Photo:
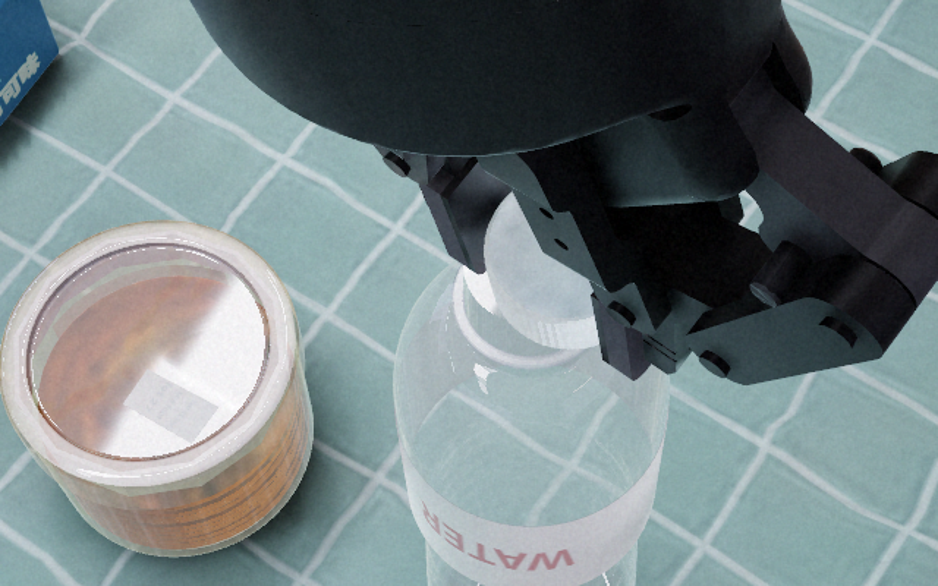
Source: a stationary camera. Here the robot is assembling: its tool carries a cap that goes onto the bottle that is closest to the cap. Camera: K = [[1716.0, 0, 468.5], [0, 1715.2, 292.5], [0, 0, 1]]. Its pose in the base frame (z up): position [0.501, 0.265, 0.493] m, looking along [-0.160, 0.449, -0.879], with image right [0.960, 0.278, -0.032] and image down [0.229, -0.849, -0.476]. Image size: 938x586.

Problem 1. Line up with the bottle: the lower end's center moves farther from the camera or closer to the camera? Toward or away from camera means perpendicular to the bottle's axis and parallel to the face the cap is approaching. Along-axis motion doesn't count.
Farther

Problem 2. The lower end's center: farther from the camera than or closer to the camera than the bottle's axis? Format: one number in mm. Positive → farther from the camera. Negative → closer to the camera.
-5

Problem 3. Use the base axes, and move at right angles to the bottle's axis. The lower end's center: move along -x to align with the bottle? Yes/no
Yes

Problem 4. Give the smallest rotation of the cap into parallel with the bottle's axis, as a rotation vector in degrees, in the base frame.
[-9, 4, 0]

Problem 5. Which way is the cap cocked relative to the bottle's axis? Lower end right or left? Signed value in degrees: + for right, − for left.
6

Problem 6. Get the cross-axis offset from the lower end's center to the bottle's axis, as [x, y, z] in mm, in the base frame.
[-8.7, 2.6, 0.0]

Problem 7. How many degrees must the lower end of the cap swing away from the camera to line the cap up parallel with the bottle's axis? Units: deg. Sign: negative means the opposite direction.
-8

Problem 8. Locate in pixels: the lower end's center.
[572, 272]

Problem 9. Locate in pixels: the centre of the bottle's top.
[530, 262]

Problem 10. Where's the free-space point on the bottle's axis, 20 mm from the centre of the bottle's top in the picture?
[530, 207]

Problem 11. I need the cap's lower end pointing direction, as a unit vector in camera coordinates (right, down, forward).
[0.14, 0.35, 0.93]

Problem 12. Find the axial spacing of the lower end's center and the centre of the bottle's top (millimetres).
5 mm

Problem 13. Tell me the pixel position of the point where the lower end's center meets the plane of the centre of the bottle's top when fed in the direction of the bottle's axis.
[572, 284]
